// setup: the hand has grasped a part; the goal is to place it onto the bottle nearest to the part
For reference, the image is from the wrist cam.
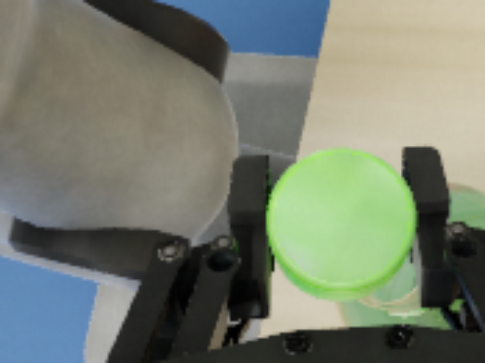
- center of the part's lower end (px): [340, 233]
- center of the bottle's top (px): [385, 260]
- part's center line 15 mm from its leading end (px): [339, 218]
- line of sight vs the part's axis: 11°
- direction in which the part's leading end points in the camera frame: [0.01, 0.47, 0.88]
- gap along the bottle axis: 3.38 cm
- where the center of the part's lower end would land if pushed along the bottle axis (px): [386, 253]
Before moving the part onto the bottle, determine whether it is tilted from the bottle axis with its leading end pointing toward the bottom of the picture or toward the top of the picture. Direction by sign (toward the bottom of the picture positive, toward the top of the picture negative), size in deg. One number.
10
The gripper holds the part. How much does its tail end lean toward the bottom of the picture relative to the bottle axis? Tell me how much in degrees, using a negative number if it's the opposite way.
-10
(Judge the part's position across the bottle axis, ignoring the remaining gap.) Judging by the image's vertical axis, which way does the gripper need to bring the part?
Down
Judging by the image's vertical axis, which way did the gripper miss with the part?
Up
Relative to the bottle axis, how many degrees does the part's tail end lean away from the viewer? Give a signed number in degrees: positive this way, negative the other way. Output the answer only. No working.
-18
